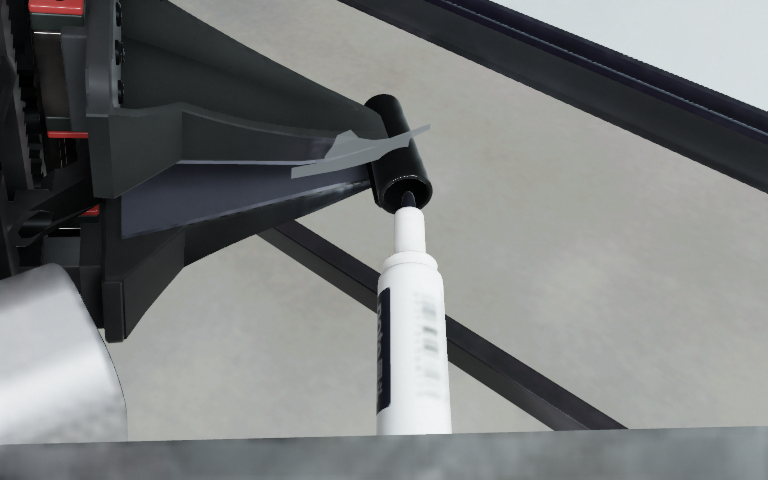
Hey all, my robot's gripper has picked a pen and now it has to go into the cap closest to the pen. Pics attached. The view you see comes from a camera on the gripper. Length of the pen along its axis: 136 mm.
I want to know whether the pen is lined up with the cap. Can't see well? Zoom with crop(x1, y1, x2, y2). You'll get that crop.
crop(280, 90, 480, 290)
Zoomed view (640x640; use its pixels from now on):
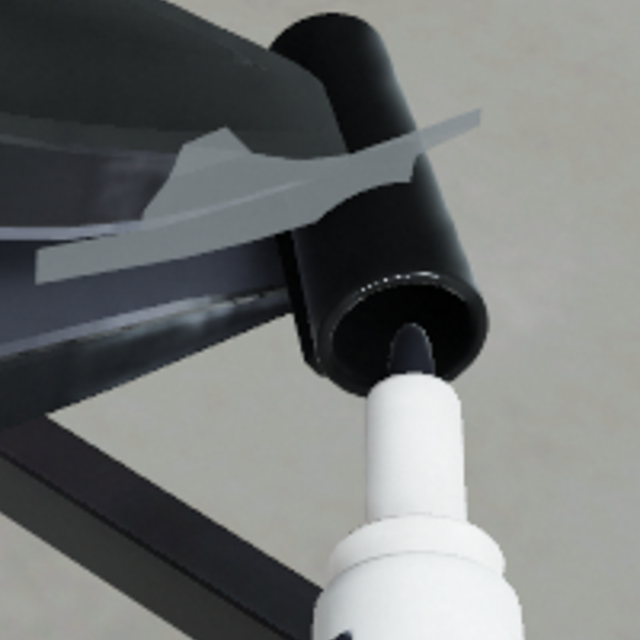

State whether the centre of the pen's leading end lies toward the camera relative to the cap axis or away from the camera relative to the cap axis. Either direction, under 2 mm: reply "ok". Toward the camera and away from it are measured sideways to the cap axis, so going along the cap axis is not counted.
Toward

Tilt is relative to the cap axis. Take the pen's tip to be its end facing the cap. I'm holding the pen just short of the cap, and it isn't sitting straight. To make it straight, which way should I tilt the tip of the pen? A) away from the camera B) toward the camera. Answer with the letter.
A

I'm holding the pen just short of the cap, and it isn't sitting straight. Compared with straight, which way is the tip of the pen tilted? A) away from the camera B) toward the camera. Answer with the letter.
B

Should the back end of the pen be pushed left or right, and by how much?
Right, 11.4°

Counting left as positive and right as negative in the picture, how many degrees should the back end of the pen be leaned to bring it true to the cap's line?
-11.4°

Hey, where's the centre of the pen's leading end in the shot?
(410,327)

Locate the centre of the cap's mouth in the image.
(403,340)

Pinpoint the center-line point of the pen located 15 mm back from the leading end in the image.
(413,480)

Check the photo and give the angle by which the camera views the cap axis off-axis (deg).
45.7 deg

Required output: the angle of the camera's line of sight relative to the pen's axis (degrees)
49.5 deg

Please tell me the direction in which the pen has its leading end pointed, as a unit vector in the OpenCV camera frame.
[0.00, -0.80, 0.60]

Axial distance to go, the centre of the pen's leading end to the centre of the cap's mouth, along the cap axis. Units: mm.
3.1 mm

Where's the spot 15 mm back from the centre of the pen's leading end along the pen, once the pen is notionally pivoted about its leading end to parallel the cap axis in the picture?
(450,465)

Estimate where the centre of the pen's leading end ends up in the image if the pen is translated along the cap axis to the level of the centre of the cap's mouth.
(402,300)
